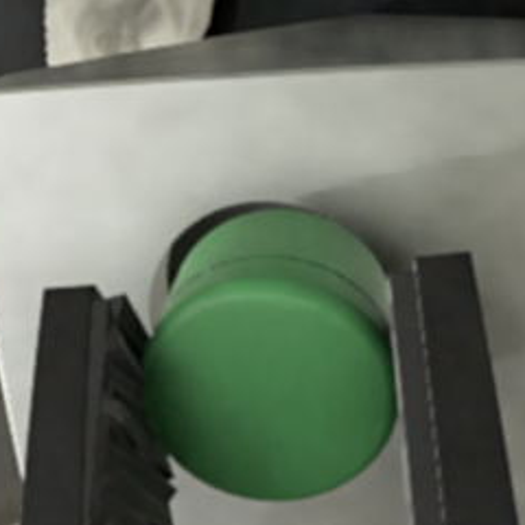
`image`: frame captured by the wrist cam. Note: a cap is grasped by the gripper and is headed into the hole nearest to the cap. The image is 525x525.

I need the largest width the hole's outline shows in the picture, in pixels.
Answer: 236 px
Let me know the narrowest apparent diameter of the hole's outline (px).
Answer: 216 px
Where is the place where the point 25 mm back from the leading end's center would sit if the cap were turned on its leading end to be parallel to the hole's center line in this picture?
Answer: [270, 390]
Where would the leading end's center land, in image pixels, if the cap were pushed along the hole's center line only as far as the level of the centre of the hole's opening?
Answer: [283, 305]
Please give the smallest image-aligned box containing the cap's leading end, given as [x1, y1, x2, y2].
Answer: [173, 208, 392, 406]
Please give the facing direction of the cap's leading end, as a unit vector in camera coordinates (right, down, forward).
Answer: [0.03, -0.28, 0.96]
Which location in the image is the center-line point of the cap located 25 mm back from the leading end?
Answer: [268, 401]
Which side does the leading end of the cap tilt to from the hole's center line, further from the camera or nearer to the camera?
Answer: Nearer
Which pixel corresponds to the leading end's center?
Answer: [282, 312]
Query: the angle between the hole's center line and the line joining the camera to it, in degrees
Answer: 22.6°
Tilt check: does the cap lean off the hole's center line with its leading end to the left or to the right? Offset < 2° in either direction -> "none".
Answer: none
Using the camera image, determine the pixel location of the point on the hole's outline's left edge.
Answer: [149, 294]
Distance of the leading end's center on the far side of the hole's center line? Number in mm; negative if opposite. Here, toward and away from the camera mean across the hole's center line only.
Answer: -2
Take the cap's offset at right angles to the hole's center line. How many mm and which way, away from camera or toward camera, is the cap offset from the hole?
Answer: 2 mm toward the camera.
